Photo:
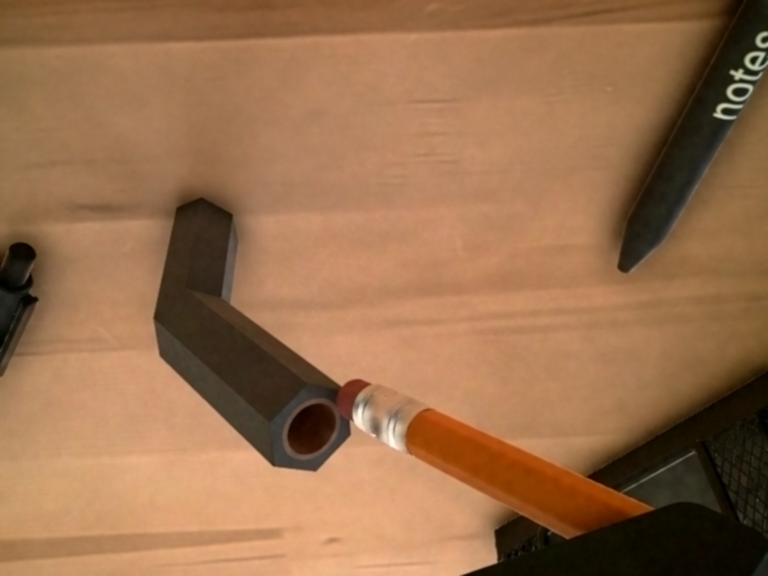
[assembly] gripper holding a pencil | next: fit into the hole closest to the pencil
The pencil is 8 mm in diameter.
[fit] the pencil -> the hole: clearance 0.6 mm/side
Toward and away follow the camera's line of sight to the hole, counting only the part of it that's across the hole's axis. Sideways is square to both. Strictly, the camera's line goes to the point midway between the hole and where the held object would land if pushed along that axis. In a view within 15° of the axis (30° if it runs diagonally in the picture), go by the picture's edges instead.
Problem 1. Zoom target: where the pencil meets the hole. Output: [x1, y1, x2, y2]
[230, 270, 470, 510]
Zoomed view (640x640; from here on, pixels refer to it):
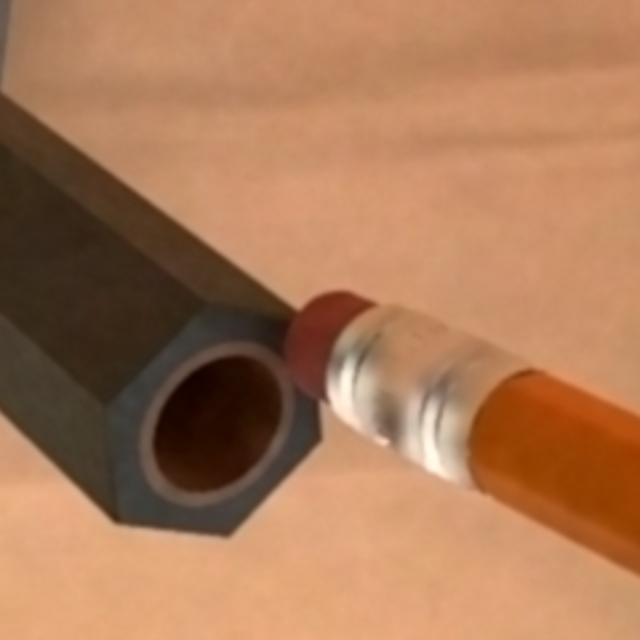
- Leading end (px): (323, 339)
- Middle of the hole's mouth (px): (218, 424)
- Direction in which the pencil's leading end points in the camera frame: [-0.62, -0.20, 0.76]
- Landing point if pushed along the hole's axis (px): (309, 328)
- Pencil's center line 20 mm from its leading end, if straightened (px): (522, 486)
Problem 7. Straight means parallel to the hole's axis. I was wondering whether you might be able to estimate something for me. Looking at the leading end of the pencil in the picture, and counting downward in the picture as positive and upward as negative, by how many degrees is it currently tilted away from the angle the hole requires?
+7°
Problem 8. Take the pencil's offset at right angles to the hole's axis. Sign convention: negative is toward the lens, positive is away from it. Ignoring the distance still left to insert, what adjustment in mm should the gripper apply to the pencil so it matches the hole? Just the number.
-1.0
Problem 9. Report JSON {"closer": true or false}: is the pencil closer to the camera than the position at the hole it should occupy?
{"closer": false}
